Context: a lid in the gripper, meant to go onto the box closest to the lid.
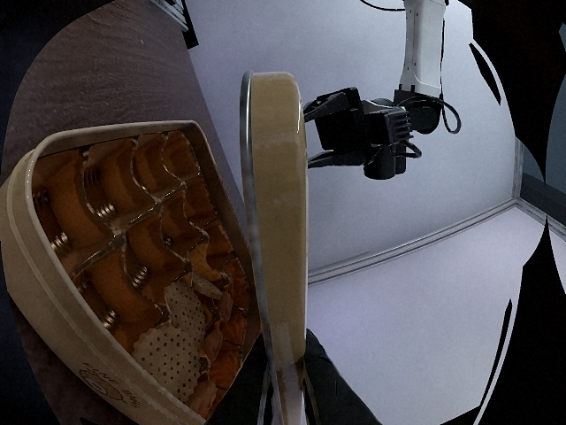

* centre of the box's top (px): (212, 261)
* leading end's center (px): (269, 244)
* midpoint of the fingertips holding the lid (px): (285, 339)
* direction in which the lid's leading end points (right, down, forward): [-1.00, 0.06, -0.03]
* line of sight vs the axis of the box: 66°
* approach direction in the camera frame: [-0.95, 0.29, 0.08]
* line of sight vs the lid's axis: 88°
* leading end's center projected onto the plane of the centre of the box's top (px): (218, 258)
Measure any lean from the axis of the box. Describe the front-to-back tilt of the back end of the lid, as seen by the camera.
Leaning away from the camera
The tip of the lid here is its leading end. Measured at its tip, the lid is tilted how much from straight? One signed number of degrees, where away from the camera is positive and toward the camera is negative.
-8°
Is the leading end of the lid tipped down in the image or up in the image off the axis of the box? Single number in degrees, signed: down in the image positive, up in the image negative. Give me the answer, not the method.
-13
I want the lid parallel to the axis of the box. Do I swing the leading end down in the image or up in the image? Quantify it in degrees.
down, 13°
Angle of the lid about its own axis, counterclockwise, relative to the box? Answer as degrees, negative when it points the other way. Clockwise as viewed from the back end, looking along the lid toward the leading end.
4
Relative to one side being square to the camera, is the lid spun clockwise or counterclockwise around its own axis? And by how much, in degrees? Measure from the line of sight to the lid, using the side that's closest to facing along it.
counterclockwise, 32°
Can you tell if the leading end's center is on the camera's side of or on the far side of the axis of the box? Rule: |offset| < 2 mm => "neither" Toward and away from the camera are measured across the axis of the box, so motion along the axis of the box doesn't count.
far side
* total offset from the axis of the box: 11.9 mm
